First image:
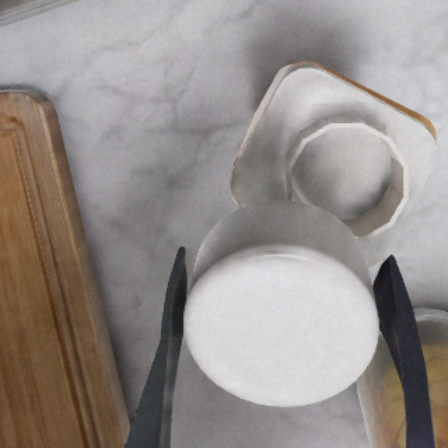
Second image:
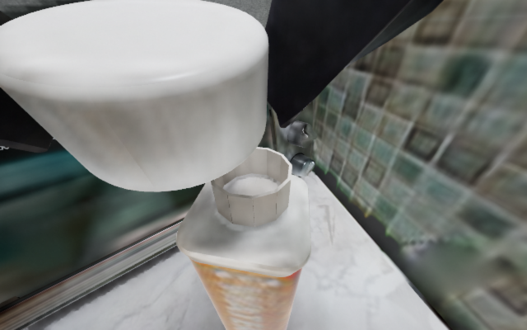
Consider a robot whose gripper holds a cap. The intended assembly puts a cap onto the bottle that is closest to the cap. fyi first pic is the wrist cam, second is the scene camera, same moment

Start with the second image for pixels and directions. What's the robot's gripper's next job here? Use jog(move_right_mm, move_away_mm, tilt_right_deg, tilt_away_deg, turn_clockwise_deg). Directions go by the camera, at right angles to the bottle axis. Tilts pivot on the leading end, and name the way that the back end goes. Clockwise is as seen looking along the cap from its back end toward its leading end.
jog(19.0, 16.5, -1, 15, 0)
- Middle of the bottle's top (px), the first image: (347, 183)
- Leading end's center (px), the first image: (281, 272)
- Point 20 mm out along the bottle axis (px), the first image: (357, 202)
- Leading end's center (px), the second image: (183, 121)
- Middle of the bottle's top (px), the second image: (251, 168)
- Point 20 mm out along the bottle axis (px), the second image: (248, 126)
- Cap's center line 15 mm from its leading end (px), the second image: (161, 58)
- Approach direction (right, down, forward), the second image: [0.01, 0.80, 0.60]
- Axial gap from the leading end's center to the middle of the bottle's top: 30.8 mm
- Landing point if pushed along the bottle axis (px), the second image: (207, 203)
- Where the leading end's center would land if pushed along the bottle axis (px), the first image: (279, 230)
